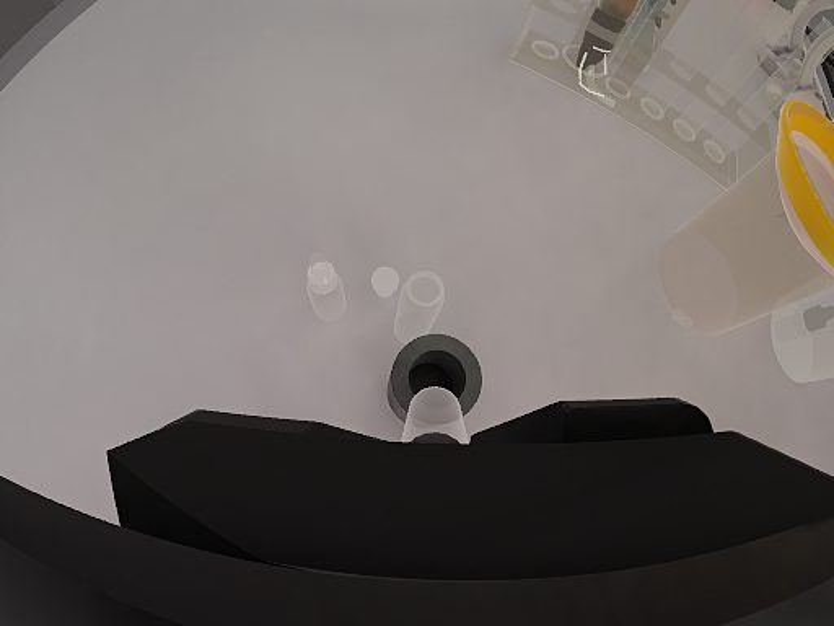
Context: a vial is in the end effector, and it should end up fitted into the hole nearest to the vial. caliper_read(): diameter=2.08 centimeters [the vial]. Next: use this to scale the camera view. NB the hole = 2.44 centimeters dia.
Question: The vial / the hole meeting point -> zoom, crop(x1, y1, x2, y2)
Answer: crop(370, 310, 570, 510)
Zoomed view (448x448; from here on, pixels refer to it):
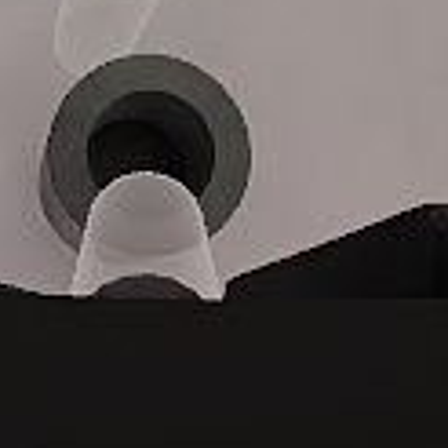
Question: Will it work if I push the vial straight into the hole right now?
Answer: No. Swing the vial's back end 8.2° to the right and 19.0° toward the top of the picture, pivoting on its leading end. Shift the vial 2 mm to the right and 14 mm toward the top of the picture. Then push it straight in.
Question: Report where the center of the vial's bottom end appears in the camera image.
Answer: (145, 226)
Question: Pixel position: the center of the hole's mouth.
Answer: (151, 153)
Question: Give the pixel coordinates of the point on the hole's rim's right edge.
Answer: (215, 153)
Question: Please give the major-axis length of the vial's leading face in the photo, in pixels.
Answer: 114 px
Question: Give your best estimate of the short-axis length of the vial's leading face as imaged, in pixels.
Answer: 109 px
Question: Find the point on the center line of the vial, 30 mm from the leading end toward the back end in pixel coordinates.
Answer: (144, 277)
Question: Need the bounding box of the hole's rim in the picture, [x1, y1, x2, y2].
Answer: [87, 90, 214, 217]
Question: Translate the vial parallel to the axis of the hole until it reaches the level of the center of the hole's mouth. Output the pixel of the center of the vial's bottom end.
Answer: (142, 227)
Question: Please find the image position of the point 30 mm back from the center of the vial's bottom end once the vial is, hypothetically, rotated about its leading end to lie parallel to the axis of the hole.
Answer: (174, 213)
